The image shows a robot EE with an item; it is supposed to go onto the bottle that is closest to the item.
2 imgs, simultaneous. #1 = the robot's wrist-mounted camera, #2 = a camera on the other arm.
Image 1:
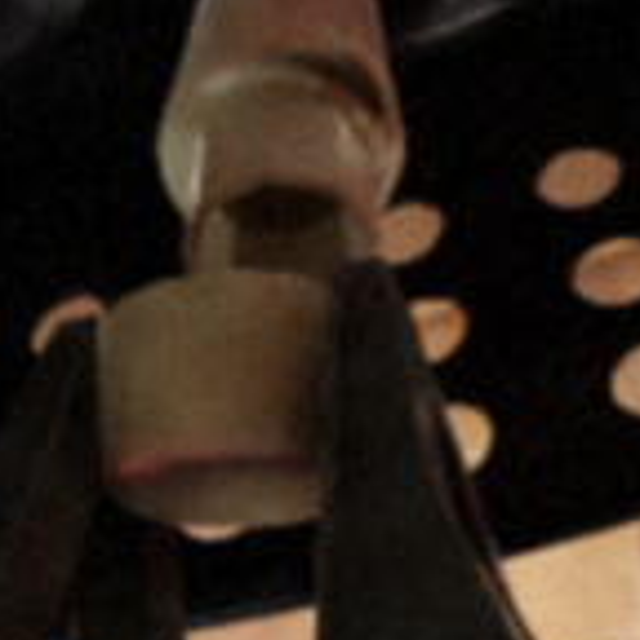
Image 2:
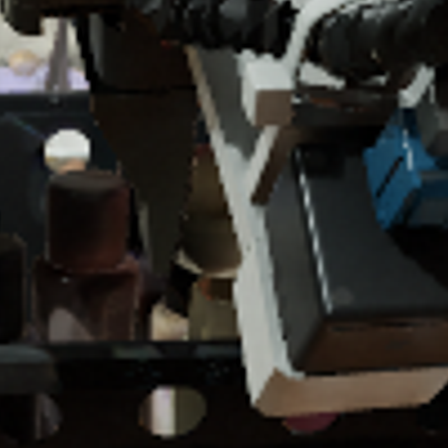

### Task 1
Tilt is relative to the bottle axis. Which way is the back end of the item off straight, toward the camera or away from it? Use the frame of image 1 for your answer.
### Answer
Away from the camera, by 24°.

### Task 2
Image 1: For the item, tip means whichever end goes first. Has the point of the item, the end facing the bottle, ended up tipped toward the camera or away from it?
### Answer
Toward the camera

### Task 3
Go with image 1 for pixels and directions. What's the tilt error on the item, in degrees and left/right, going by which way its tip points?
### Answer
4° left

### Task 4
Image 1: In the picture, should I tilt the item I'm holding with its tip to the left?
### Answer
No

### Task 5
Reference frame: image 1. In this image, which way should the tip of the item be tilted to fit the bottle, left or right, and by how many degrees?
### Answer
Right, 4 degrees

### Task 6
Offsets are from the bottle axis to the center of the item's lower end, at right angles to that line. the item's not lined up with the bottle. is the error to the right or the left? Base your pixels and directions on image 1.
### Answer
to the left
